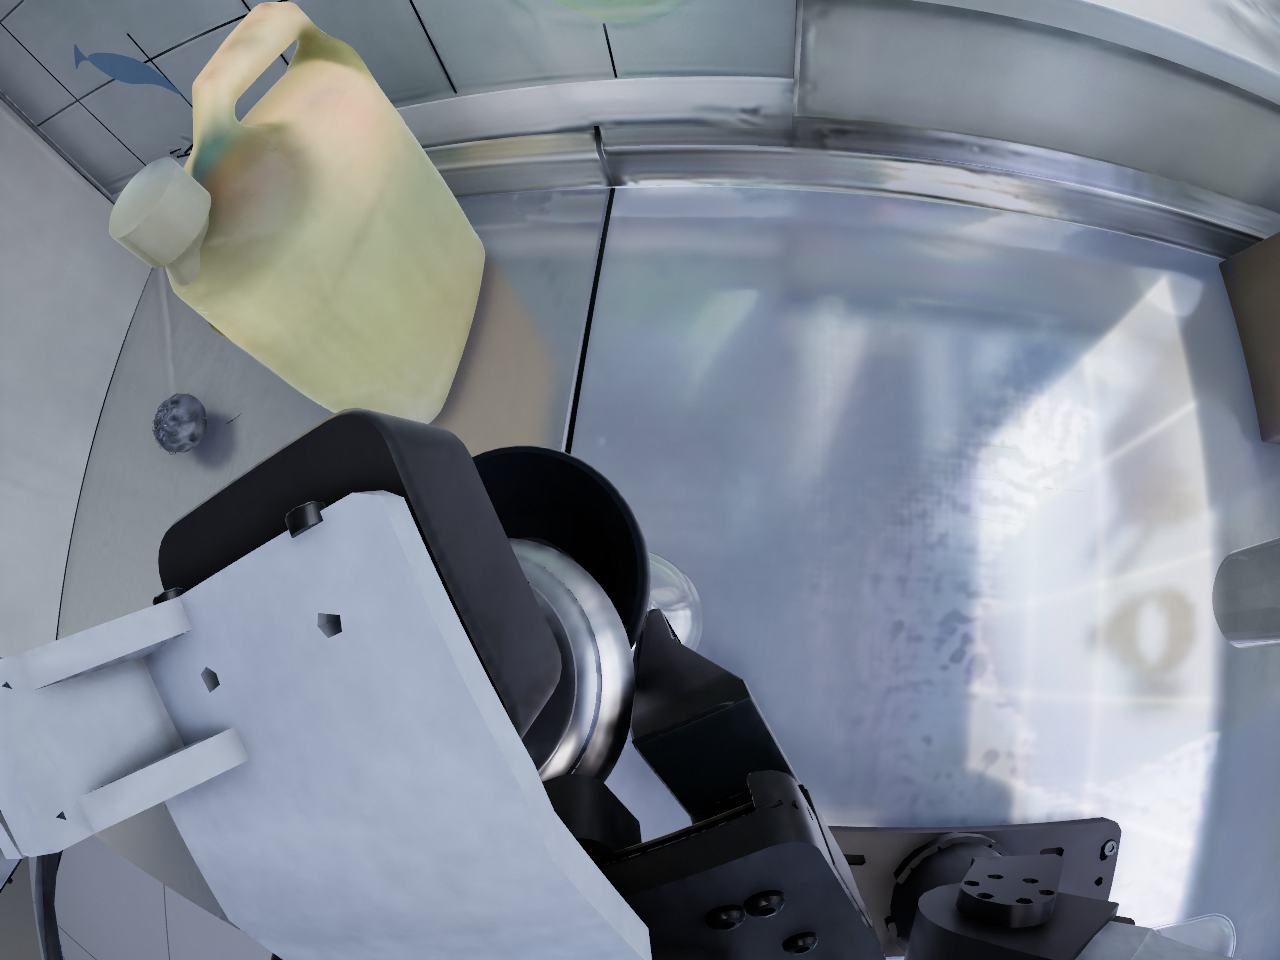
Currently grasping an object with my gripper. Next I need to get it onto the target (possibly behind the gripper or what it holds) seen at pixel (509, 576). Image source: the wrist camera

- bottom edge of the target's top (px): (494, 715)
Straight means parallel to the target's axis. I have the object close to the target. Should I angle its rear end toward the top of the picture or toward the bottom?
Bottom
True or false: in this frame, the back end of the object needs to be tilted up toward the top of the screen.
False
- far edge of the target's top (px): (390, 563)
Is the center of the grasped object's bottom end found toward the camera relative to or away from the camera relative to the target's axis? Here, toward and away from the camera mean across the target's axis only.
toward
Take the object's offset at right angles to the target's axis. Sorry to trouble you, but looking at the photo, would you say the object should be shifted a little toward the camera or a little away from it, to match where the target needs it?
away
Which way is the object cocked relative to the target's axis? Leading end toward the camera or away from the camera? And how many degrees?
8° toward
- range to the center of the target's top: 14.2 cm
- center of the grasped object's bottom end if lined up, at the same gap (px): (495, 571)
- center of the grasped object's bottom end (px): (488, 685)
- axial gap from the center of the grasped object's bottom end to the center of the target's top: 8.0 mm
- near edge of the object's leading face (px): (635, 704)
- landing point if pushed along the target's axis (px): (502, 684)
